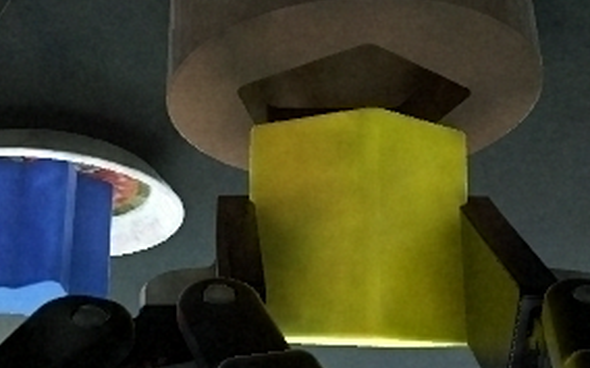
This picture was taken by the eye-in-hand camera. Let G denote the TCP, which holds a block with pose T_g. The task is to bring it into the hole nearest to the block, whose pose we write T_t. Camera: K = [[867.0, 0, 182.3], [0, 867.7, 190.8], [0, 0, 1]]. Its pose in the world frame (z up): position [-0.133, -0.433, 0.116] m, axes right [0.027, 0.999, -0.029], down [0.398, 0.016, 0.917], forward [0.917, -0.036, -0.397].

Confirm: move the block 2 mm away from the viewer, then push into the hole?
No. Swing the block's tail end 3 degrees to the right and 12 degrees toward the viewer, pivoting on its leading end. Then make that move, and guide it straight in.
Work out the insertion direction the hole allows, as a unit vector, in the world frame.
[0.00, 0.00, -1.00]
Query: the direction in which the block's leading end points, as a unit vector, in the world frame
[-0.21, 0.01, -0.98]
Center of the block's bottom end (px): (352, 137)
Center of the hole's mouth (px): (348, 108)
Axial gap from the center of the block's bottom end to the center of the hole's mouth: 8 mm
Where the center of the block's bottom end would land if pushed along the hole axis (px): (350, 102)
